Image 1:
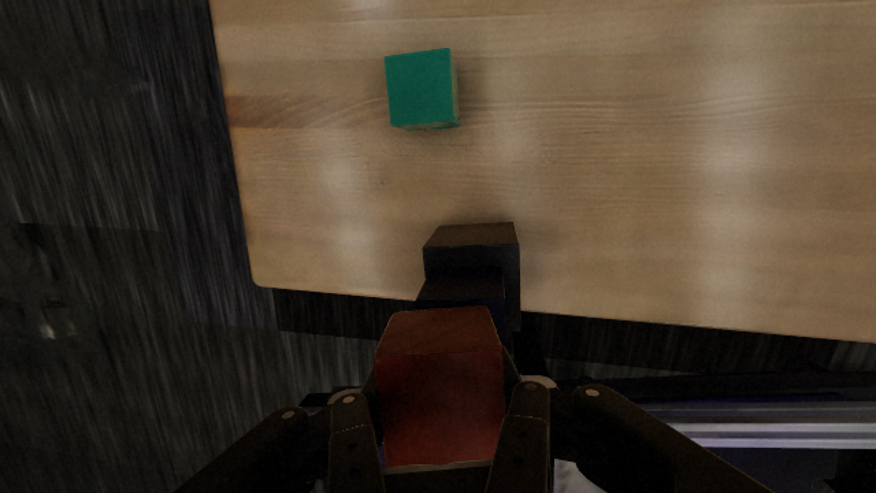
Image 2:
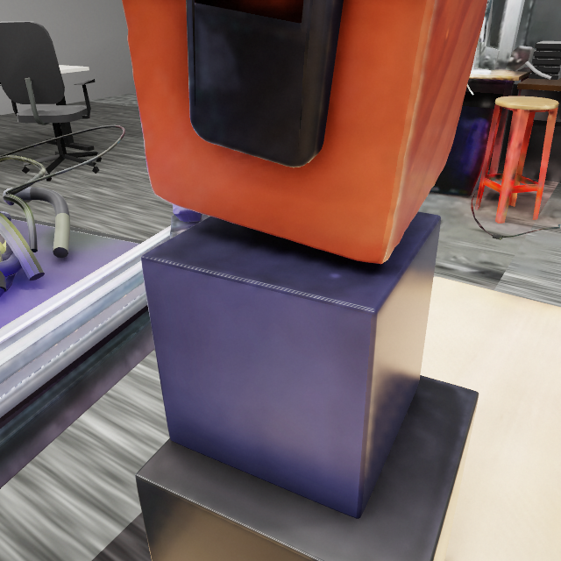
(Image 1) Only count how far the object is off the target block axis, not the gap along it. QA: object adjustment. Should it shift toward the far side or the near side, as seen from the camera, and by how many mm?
Near side, 5 mm

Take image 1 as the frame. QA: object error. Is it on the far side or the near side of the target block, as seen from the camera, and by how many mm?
Far side, 5 mm

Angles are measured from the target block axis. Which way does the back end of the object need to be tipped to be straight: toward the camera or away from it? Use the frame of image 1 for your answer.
The back end needs to be tipped away from the camera.

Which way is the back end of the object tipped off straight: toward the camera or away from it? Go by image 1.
The back end is tipped toward the camera.

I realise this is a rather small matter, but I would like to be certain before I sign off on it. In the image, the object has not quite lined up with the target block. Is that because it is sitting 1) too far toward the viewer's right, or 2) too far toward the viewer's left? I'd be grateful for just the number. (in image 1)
2

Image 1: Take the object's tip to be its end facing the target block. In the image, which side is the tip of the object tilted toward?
Left

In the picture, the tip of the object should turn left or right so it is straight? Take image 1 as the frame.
right

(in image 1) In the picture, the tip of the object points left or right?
left
